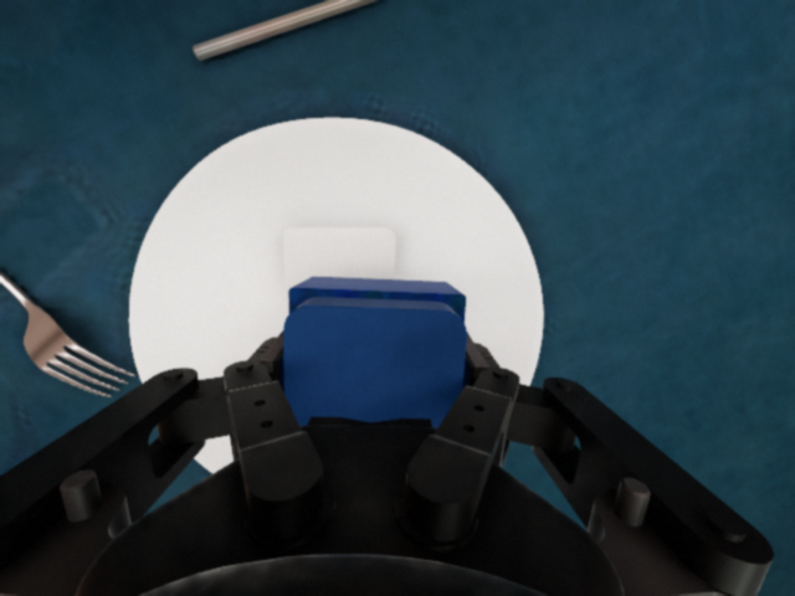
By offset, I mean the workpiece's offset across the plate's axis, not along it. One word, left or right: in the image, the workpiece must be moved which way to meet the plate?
left
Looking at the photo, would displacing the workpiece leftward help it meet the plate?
Yes
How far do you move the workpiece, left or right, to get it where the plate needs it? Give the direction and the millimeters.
18.4 mm left
